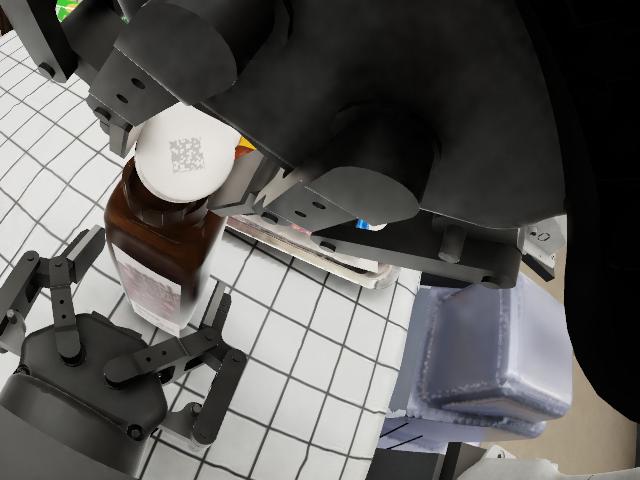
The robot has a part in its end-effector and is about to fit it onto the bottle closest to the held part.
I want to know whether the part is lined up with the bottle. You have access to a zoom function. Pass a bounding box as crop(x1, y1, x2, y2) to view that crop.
crop(100, 70, 280, 250)
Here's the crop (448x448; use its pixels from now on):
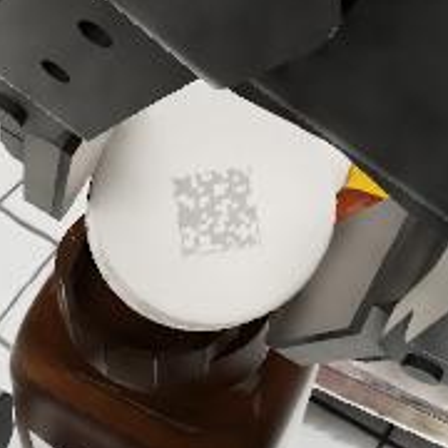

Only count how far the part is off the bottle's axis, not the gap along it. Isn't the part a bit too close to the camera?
No

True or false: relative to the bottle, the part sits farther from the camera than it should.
True

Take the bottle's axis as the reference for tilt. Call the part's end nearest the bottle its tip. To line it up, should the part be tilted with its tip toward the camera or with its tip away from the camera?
Tilt it 31° with its tip toward the camera.

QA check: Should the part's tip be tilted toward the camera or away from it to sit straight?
The tip should be tilted 31° toward the camera.
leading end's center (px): (203, 210)
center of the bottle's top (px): (156, 275)
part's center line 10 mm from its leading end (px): (214, 200)
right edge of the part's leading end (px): (316, 222)
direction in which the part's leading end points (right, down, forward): [-0.55, -0.09, 0.83]
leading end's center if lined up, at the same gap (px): (158, 230)
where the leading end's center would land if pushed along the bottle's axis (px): (198, 255)
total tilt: 32 deg
